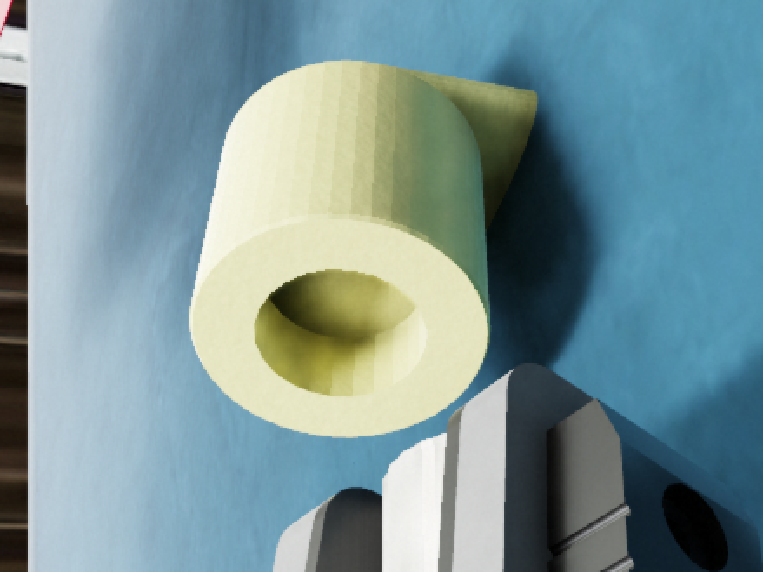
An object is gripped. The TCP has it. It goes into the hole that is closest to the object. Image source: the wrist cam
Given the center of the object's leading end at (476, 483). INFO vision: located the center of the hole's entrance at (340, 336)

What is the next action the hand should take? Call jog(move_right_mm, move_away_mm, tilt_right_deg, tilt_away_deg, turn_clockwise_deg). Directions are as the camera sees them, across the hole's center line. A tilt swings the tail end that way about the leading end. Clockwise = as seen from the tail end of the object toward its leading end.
jog(-13.2, 14.1, -1, -6, 0)
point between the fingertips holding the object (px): (486, 564)
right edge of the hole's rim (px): (426, 337)
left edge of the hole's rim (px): (254, 334)
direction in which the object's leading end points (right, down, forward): [-0.03, -0.73, 0.68]
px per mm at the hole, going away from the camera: 6.7
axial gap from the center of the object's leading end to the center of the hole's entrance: 33.3 mm
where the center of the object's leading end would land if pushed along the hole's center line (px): (467, 238)
